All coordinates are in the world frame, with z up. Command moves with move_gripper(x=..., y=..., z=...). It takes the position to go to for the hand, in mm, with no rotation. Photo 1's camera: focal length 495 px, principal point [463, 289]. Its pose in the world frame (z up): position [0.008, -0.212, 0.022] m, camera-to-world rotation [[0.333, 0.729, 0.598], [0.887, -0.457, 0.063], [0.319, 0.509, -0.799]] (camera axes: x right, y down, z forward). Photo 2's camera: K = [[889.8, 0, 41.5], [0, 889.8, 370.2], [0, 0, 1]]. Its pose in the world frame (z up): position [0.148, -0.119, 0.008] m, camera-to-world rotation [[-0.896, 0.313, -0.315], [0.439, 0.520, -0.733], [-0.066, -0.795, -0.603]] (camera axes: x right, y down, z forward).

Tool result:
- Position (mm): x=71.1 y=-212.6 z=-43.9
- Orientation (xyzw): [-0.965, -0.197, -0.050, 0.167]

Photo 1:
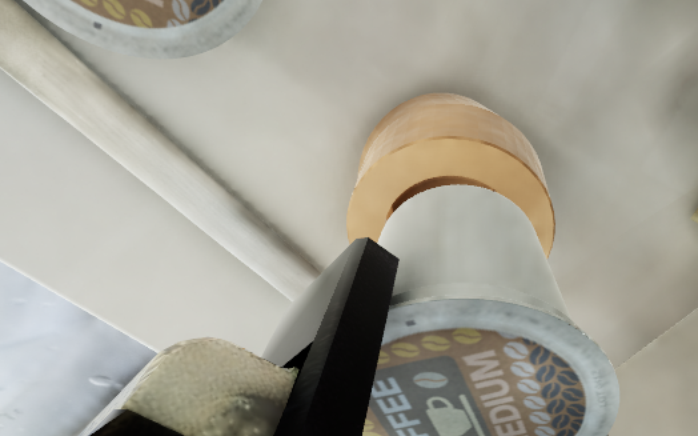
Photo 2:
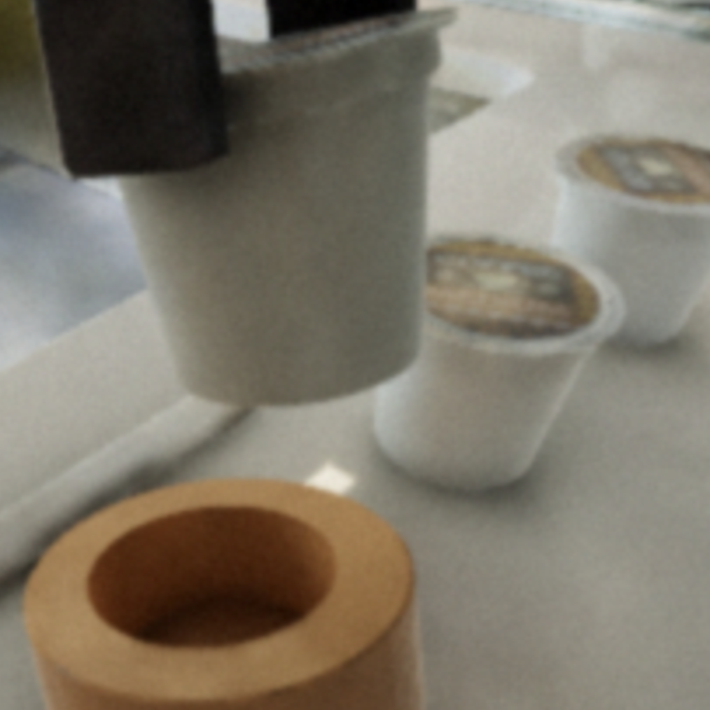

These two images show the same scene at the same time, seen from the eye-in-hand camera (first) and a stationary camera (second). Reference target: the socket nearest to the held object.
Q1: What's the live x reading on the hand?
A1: 71.1
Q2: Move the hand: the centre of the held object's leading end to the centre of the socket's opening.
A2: move_gripper(x=87.1, y=-208.9, z=-79.1)
